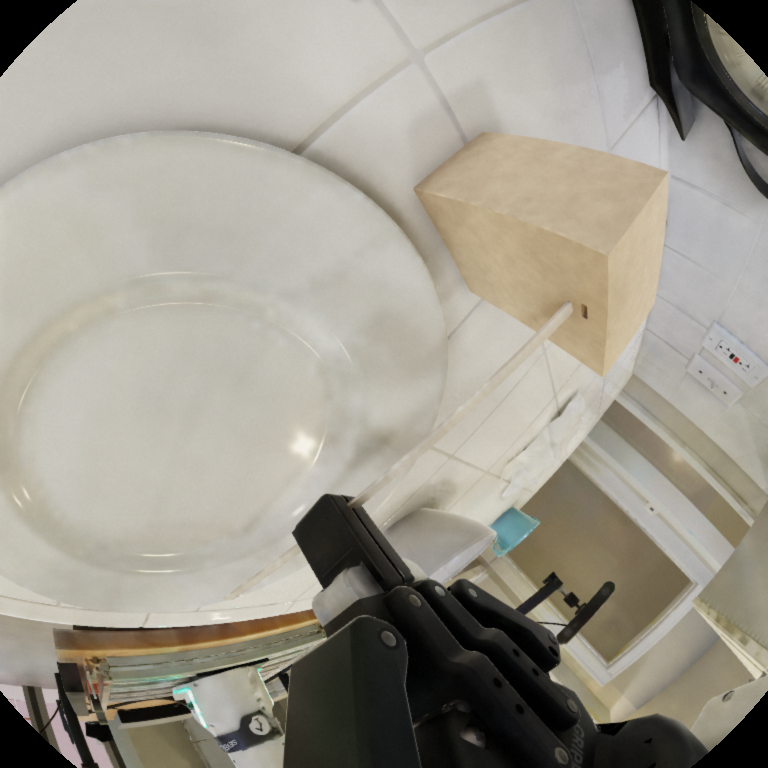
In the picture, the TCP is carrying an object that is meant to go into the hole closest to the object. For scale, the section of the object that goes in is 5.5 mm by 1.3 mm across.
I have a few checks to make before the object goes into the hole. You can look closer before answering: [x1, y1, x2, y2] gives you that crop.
[510, 250, 630, 370]
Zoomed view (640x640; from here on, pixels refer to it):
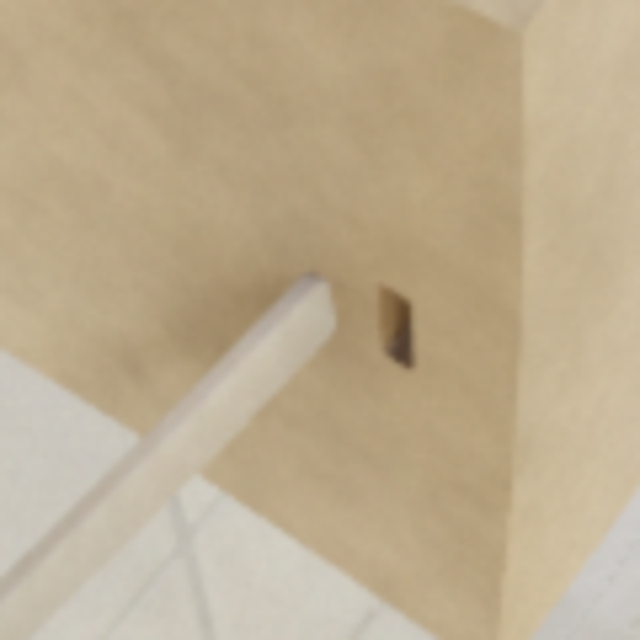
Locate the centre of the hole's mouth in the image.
x=396, y=328
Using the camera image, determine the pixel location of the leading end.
x=324, y=297
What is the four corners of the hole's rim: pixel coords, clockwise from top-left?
x=377, y=281, x=411, y=301, x=414, y=372, x=381, y=353
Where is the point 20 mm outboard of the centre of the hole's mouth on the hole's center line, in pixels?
x=175, y=595
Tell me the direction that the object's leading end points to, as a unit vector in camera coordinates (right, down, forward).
[0.70, -0.68, -0.21]
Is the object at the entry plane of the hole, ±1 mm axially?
Yes
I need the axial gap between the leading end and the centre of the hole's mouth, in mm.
0.8
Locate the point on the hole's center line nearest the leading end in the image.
x=388, y=337
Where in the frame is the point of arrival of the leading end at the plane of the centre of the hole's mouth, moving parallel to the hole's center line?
x=331, y=288
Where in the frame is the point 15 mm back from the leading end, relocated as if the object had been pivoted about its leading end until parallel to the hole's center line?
x=161, y=490
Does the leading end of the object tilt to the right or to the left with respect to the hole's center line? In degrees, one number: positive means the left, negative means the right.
-4
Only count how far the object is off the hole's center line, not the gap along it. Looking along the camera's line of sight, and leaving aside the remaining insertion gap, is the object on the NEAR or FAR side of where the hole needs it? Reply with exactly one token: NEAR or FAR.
FAR
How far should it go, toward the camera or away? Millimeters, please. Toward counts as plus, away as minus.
+1.6 mm
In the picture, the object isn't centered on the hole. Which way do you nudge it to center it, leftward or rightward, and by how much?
Rightward, 4.1 mm
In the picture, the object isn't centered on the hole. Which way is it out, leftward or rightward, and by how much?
Leftward, 4.1 mm
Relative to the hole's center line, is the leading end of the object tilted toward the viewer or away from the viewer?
Toward
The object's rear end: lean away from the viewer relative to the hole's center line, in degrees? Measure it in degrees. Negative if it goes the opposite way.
7
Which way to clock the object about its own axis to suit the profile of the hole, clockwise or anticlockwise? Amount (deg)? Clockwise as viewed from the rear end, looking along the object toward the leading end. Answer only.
1 degree clockwise
